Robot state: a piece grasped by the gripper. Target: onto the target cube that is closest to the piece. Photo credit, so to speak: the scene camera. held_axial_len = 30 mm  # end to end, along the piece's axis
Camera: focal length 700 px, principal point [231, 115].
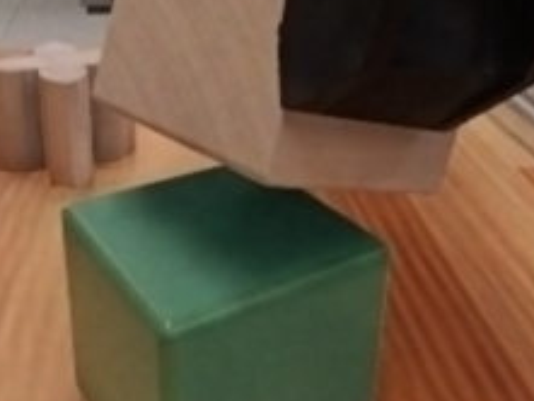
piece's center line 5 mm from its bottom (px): [273, 106]
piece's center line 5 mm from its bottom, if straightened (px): [263, 107]

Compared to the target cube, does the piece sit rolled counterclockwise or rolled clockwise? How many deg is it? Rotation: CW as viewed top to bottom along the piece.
8° counterclockwise
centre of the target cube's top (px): [218, 222]
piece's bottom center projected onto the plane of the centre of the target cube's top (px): [260, 216]

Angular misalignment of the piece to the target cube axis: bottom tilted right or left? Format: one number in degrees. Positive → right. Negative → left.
-14

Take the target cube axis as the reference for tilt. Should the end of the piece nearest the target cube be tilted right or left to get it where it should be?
right
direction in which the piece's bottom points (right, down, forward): [-0.25, 0.96, 0.12]

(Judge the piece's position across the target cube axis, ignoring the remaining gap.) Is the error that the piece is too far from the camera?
Yes

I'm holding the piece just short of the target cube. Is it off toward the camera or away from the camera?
It's off away from the camera.

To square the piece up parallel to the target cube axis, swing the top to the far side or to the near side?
near side

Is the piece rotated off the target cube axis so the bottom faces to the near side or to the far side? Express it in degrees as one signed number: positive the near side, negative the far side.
14
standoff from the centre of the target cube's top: 9 mm
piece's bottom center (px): [262, 148]
